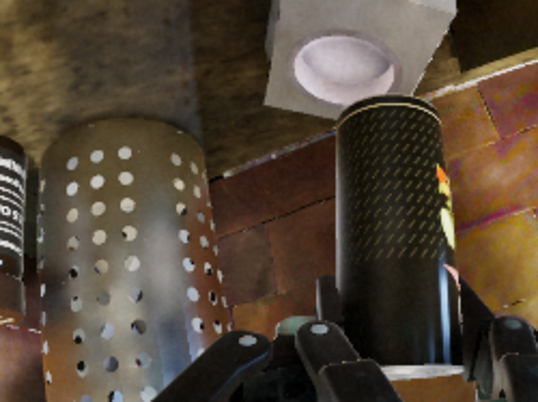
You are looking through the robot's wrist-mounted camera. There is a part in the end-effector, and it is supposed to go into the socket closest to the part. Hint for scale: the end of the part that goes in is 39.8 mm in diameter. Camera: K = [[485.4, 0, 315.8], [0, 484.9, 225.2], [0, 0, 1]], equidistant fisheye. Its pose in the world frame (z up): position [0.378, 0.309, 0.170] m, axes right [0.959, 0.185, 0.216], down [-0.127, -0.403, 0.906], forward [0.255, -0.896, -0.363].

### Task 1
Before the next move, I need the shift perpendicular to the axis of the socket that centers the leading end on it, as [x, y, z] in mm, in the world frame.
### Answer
[-17.8, -2.8, -6.5]
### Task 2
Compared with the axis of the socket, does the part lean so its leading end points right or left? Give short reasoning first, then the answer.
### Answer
Leading end at (388, 124)
50 mm back along its center line: (397, 249)
If it were straight, that would be at (380, 245)
The difference has a component of 18.4 px right
At about 3.02 px/mm, that's 18.4 / 3.02 = 6.1 mm
Its rear end leans asin(6.1 / 50) = 7° that way, so its leading end points left
=> left
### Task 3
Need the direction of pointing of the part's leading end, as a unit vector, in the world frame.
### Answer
[0.21, 0.04, -0.98]
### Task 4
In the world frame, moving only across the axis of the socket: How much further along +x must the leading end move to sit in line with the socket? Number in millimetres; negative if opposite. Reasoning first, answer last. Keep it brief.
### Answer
Move right ≈ -19.2 mm, along [0.92, 0.21, 0.34]
Move to the far side ≈ -1.2 mm, along [0.20, -0.98, 0.07]
x: -19.2 × 0.92 + -1.2 × 0.2 = -17.9 mm
=> -17.9
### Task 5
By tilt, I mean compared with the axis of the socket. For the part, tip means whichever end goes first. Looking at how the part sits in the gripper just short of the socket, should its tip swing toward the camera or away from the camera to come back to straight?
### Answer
Its tip should swing 4° away from the camera.
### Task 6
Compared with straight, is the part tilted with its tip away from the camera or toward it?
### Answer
It's tilted with its tip toward the camera.
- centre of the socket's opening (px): (343, 72)
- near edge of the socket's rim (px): (344, 35)
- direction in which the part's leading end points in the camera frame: [0.00, -0.93, 0.37]
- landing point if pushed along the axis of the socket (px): (390, 79)
